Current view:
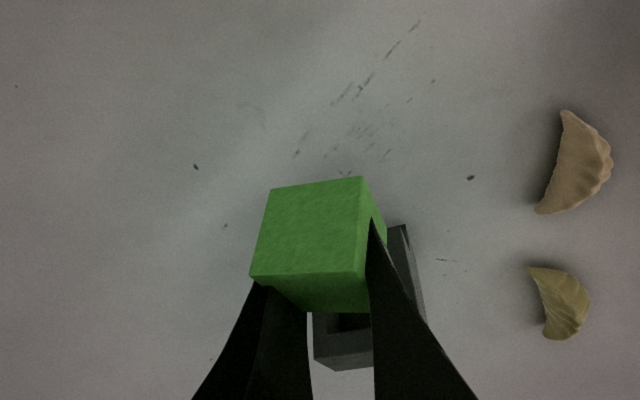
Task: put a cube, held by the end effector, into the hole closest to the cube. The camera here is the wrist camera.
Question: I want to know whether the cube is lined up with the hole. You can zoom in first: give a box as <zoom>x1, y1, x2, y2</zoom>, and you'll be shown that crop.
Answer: <zoom>250, 150, 500, 400</zoom>
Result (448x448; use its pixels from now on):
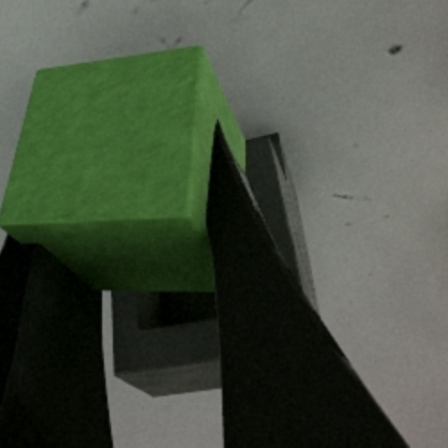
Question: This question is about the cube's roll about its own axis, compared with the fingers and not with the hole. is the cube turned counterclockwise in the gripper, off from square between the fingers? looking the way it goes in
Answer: no
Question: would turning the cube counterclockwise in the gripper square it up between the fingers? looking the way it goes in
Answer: yes
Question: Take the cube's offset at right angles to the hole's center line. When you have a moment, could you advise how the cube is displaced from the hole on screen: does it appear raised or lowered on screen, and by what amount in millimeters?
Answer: Lowered, 5.0 mm
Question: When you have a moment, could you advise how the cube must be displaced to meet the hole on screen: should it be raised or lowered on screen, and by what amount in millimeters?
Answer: Raised, 5.0 mm
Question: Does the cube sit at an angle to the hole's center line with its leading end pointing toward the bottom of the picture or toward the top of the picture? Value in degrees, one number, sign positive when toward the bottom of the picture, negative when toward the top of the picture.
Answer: 1
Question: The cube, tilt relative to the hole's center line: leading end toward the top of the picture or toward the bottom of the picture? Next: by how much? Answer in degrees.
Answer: 1° down
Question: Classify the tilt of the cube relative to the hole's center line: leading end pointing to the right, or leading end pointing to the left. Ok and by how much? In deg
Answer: 0°
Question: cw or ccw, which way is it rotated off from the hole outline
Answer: cw
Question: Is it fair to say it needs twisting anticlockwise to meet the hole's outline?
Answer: Yes
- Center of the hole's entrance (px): (196, 254)
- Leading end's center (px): (165, 214)
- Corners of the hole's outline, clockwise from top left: (131, 209), (251, 182), (275, 308), (138, 331)
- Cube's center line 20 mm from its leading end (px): (131, 170)
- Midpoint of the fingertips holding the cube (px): (137, 140)
